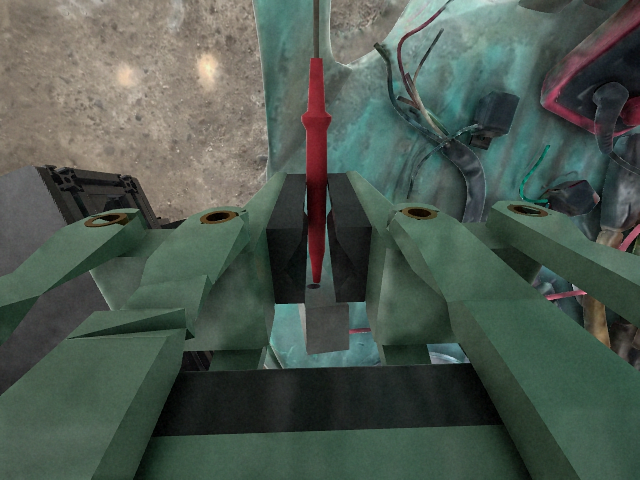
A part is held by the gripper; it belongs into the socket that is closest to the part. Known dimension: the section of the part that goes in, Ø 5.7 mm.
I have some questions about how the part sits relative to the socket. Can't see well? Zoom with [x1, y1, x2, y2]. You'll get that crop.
[280, 230, 380, 330]
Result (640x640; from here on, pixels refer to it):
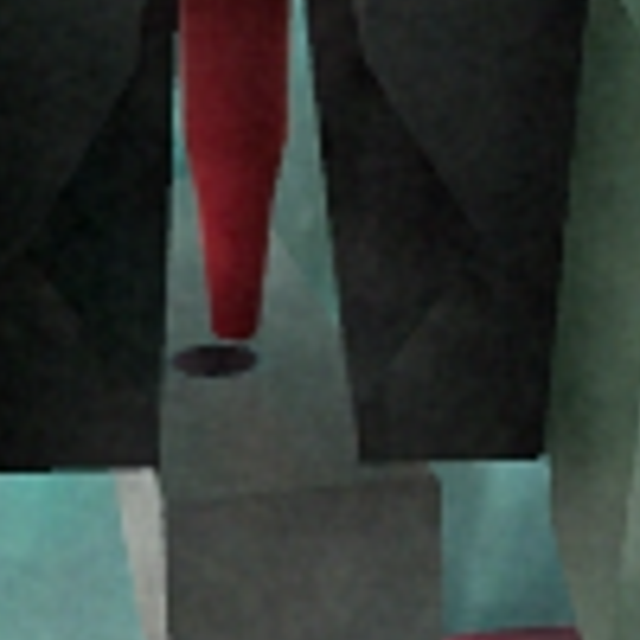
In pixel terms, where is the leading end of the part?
[235, 325]
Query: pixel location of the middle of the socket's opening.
[214, 360]
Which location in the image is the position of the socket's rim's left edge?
[168, 362]
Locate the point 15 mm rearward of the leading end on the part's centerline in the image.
[235, 166]
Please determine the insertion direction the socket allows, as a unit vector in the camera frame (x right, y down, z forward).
[0.03, 0.99, 0.17]
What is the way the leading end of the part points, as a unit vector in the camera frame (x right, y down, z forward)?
[0.00, 0.85, 0.53]
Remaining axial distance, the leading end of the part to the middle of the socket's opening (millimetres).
5 mm
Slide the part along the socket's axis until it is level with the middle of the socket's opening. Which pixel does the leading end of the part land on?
[237, 384]
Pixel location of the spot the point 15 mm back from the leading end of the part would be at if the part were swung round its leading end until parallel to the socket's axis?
[229, 134]
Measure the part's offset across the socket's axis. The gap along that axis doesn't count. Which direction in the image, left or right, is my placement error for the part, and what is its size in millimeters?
Right, 2 mm
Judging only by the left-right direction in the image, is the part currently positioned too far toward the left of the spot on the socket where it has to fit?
No
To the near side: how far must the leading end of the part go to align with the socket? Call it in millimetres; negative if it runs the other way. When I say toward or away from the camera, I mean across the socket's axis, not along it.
-5
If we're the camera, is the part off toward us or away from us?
toward us
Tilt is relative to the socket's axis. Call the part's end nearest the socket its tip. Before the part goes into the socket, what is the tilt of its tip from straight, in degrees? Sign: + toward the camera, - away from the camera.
-22°
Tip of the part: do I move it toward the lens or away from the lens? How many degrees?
Toward the lens, 22°
